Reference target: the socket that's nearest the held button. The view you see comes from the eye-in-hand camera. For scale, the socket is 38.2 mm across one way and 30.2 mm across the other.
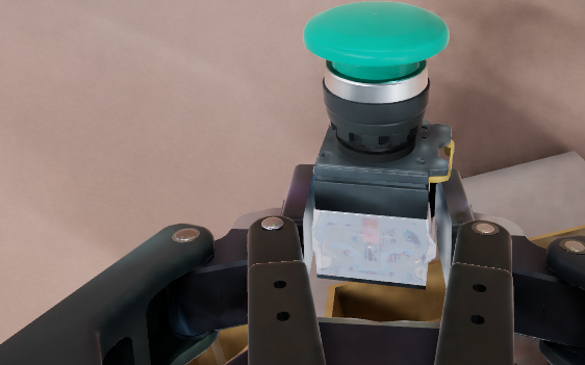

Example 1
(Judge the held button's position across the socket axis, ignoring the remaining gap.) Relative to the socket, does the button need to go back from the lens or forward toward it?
Forward toward the lens, 2.9 mm.
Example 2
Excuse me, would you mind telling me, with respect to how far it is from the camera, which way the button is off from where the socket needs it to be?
Too far from the camera
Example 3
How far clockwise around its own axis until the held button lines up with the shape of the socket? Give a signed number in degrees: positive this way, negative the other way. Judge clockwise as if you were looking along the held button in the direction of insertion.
-9
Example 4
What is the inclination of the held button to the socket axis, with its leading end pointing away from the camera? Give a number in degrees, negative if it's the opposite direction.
17
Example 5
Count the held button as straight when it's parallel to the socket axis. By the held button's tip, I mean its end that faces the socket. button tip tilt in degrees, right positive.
-13
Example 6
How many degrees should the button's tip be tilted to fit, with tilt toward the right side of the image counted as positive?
13°
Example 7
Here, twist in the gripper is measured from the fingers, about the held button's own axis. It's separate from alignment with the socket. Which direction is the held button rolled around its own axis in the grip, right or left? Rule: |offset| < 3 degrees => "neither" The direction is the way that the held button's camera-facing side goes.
Left
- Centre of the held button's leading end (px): [375, 252]
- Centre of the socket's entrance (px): [390, 299]
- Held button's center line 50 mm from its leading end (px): [375, 113]
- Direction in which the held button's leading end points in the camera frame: [0.02, 0.93, 0.38]
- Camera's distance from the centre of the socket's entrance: 19.8 cm
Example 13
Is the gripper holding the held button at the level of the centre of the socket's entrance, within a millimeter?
No
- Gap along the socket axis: 14.8 mm
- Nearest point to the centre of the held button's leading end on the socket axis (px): [377, 256]
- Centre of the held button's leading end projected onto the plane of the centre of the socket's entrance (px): [388, 295]
